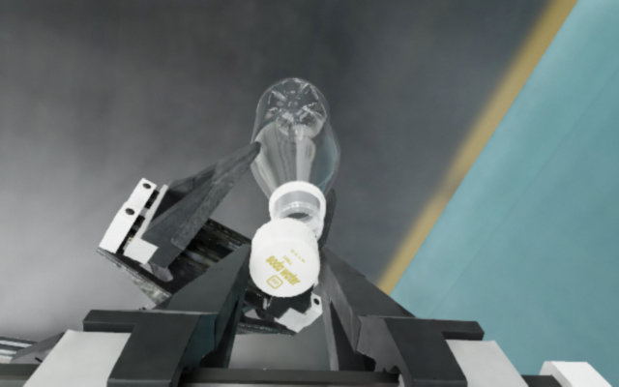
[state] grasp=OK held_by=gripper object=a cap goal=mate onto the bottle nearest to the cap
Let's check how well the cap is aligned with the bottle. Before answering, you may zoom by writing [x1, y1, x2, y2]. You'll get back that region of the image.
[210, 160, 350, 300]
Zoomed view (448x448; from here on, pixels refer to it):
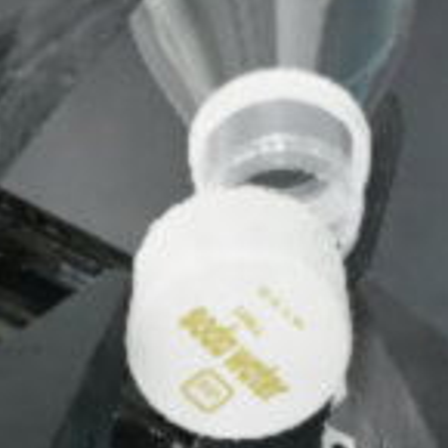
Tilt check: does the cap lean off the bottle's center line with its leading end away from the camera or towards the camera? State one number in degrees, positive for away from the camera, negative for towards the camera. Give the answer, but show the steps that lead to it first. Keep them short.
If it were straight, the cap would be seen about 40° from end-on
It's seen about 31° from end-on
Its rear end leans 40 - 31 = 9° towards the camera, so its leading end points away from the camera
=> 9
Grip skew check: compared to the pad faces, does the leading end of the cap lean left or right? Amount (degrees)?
0°
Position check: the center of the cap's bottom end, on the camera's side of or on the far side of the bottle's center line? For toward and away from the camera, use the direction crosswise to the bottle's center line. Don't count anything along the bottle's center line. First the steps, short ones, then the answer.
Leading end at (239, 278), bottle at (283, 225)
Gap along the axis ≈ 16.8 mm
Pushed straight on, it lands at (240, 208)
Its miss has a component of 17.3 px towards the camera
Scale that way ≈ 5.05 px/mm
Offset = 17.3 / 5.05 = 3.4 mm
=> camera's side
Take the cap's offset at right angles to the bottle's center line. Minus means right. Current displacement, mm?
6.8 mm
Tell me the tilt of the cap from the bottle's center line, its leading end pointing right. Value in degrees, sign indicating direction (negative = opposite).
-1
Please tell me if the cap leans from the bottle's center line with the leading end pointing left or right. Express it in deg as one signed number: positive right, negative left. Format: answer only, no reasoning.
-1
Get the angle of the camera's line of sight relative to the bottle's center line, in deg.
38°
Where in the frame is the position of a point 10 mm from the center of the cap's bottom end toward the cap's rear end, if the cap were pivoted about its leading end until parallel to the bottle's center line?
(239, 325)
